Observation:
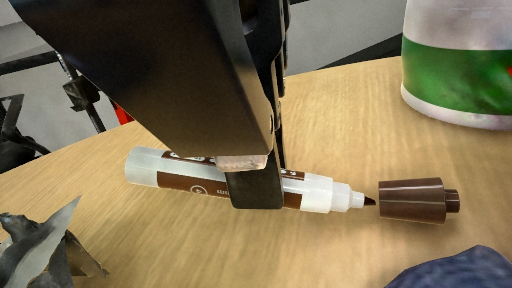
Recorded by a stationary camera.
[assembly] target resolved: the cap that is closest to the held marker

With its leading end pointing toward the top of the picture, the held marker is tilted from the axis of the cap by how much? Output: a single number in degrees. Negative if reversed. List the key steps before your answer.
Leading end at (377, 203)
50 mm back along its center line: (264, 185)
If it were straight, that would be at (269, 200)
The difference has a component of 14.3 px toward the top of the picture
At about 2.12 px/mm, that's 14.3 / 2.12 = 6.7 mm
Its tail end leans asin(6.7 / 50) = 8° that way, so its leading end points toward the bottom of the picture
Answer: -8
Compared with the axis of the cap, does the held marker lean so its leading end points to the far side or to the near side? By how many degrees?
Far side, 17°
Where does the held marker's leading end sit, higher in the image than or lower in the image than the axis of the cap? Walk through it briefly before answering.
Leading end at (377, 203), cap at (379, 199)
Gap along the axis ≈ 0.9 mm
Pushed straight in, it lands at (379, 203)
Its miss has a component of 4.1 px toward the bottom of the picture
Scale that way ≈ 2.35 px/mm
Offset = 4.1 / 2.35 = 1.7 mm
Answer: Lower
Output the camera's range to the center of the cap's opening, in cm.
14.2 cm
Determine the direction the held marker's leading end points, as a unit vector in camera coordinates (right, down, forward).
[0.98, 0.14, -0.11]
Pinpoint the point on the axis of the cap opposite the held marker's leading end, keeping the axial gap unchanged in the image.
(377, 199)
